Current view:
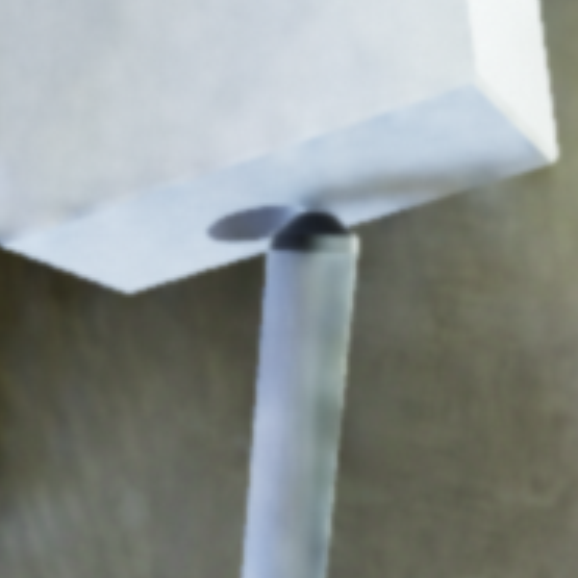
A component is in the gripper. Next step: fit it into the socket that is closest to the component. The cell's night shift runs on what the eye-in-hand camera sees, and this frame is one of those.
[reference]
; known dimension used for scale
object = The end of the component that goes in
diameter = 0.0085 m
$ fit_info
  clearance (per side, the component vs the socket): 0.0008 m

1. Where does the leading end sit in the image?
(316, 209)
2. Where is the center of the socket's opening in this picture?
(257, 224)
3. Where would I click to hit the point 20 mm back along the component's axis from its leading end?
(297, 421)
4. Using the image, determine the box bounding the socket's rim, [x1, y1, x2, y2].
[207, 205, 308, 242]
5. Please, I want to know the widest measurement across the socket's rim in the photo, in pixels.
103 px
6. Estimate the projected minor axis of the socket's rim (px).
32 px
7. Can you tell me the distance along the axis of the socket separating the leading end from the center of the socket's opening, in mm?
1.4 mm
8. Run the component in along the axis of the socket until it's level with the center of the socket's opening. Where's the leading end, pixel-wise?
(314, 194)
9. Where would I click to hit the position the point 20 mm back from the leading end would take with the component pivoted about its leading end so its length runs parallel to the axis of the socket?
(342, 417)
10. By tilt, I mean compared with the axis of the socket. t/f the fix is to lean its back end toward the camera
true
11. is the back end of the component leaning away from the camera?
yes
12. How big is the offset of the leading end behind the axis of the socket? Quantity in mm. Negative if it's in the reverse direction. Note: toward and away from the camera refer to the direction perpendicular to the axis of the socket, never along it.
-5.5
